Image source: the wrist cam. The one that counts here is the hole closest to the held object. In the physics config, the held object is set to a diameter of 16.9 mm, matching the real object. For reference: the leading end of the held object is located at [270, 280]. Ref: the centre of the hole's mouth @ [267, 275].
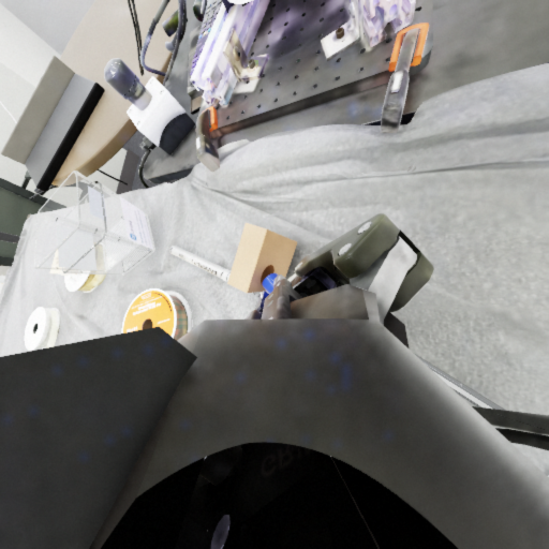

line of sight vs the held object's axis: 61 degrees
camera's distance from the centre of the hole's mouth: 18.7 cm
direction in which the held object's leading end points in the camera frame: [-0.56, -0.66, 0.50]
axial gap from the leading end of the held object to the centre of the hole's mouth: 5.5 mm
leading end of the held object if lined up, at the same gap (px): [272, 277]
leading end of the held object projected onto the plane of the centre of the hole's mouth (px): [265, 277]
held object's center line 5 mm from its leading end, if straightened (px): [274, 282]

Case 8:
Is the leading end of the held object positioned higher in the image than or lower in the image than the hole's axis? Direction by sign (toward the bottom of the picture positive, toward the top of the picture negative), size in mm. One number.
+2.7

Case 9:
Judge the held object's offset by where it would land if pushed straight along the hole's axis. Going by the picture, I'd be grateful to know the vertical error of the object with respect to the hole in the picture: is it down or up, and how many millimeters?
Down, 2.7 mm

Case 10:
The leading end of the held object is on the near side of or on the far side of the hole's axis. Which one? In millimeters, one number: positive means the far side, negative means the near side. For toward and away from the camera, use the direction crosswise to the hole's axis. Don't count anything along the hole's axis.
-2.7
